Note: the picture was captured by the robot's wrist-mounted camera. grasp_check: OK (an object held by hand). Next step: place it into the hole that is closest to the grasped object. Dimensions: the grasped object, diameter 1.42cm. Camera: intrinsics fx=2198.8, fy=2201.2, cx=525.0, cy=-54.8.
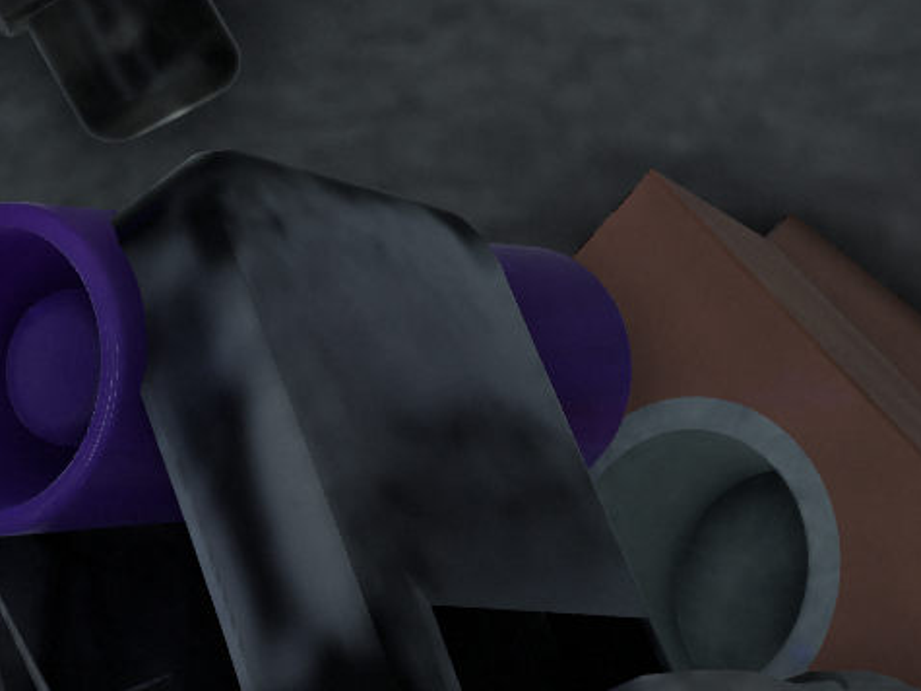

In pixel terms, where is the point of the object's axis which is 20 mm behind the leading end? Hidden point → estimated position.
(332, 368)
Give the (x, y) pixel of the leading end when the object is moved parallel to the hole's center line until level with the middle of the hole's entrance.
(699, 437)
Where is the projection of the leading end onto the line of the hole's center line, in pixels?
(507, 510)
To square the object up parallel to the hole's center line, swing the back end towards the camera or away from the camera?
away
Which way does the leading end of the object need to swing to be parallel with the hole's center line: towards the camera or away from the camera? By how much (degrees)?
2 degrees towards
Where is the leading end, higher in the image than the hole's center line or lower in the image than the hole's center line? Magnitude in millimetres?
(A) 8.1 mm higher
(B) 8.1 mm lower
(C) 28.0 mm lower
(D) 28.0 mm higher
A
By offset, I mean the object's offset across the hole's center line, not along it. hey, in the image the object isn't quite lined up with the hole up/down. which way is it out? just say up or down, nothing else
up
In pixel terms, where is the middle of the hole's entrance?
(685, 562)
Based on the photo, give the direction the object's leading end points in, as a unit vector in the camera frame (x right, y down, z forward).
[0.50, 0.16, 0.85]
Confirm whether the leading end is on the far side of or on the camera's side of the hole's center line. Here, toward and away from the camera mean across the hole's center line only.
far side
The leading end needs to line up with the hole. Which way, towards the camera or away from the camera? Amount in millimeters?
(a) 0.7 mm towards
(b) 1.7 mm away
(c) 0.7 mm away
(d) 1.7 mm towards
d
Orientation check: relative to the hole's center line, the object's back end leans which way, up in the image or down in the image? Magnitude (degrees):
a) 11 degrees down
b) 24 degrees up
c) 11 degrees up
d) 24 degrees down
a
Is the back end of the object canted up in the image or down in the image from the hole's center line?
down
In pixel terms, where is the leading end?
(527, 368)
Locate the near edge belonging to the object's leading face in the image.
(631, 401)
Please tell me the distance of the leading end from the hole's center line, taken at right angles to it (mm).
8.3
